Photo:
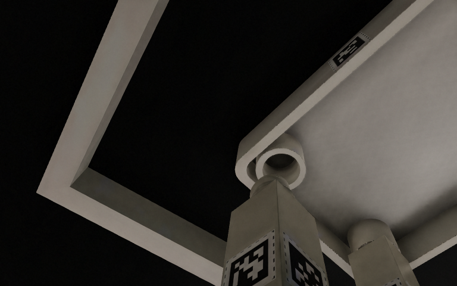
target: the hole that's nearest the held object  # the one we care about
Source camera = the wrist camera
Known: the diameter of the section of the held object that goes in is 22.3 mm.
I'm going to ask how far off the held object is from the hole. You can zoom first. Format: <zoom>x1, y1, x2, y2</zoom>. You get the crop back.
<zoom>160, 20, 400, 260</zoom>
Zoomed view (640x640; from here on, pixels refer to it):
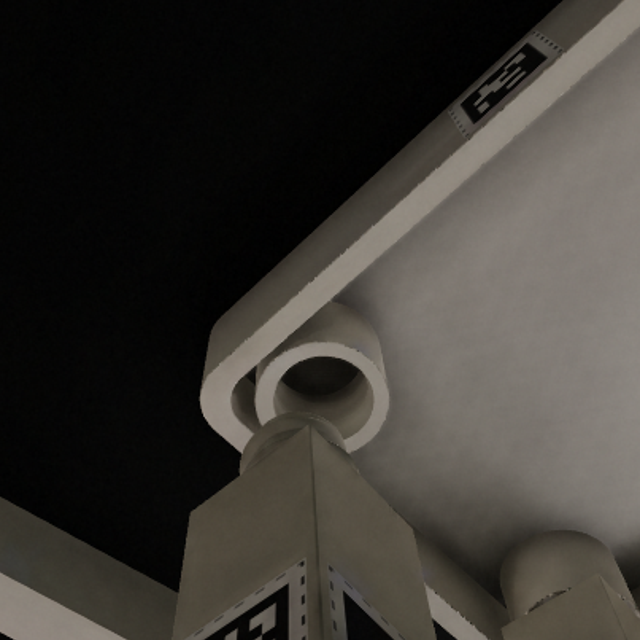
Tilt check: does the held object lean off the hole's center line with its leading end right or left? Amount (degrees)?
0.6 degrees left
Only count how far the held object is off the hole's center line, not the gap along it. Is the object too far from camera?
No
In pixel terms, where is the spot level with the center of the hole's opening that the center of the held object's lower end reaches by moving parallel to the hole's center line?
(297, 378)
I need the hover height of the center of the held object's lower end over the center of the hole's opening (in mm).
32.7
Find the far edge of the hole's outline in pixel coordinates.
(324, 443)
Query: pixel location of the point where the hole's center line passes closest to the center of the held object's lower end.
(328, 476)
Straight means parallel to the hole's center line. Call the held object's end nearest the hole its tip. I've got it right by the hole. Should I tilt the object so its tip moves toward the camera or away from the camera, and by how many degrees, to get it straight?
Tip toward the camera, 1.7°
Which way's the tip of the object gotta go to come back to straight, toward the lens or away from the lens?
Toward
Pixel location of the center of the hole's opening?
(323, 401)
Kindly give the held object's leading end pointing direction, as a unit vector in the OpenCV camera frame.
[0.09, -0.40, 0.91]
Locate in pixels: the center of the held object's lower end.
(298, 451)
